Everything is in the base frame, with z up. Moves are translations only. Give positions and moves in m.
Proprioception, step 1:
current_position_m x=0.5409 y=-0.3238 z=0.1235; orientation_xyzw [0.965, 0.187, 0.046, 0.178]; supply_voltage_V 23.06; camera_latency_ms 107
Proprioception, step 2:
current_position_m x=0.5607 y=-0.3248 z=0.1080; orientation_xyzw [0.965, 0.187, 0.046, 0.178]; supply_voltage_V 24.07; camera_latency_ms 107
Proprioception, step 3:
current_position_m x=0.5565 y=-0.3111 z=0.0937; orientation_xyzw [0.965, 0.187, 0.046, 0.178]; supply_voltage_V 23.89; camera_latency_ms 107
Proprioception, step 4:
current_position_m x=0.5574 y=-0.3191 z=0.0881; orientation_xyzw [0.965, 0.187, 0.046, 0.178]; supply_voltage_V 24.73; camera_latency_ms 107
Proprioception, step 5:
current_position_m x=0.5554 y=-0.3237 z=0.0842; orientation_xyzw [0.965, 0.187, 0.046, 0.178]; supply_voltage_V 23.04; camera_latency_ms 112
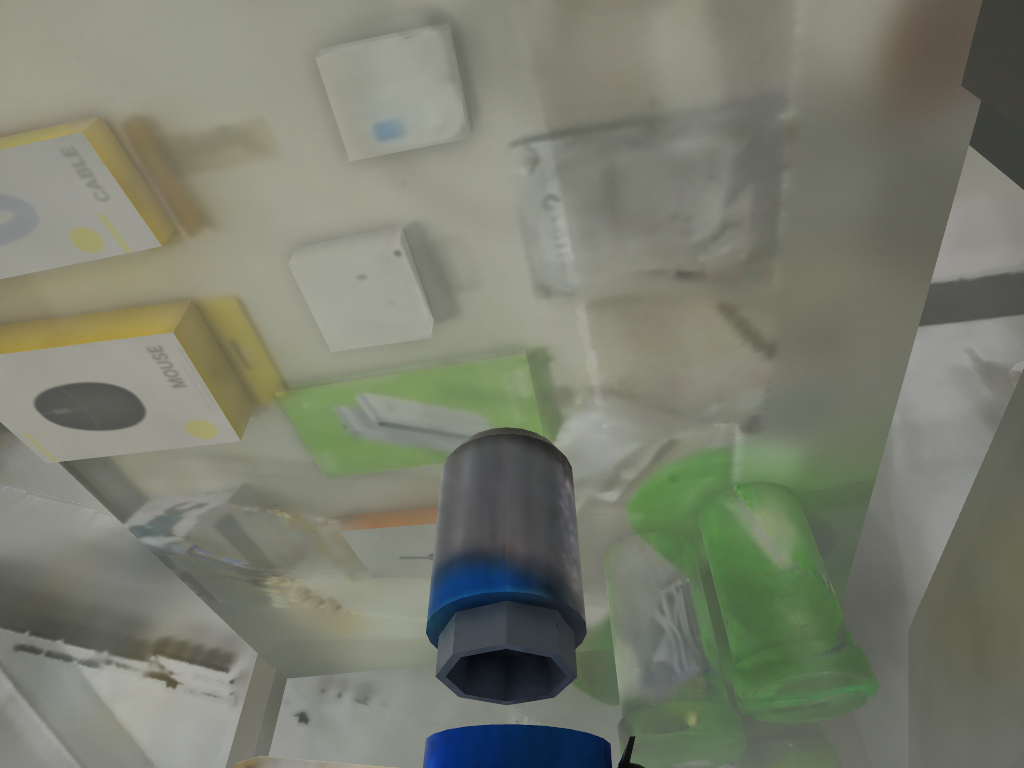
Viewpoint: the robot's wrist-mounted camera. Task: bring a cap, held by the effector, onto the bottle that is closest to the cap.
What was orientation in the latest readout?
[0.965, 0.187, 0.046, 0.178]

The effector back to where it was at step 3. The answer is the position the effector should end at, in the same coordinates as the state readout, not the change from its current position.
x=0.5565 y=-0.3111 z=0.0937
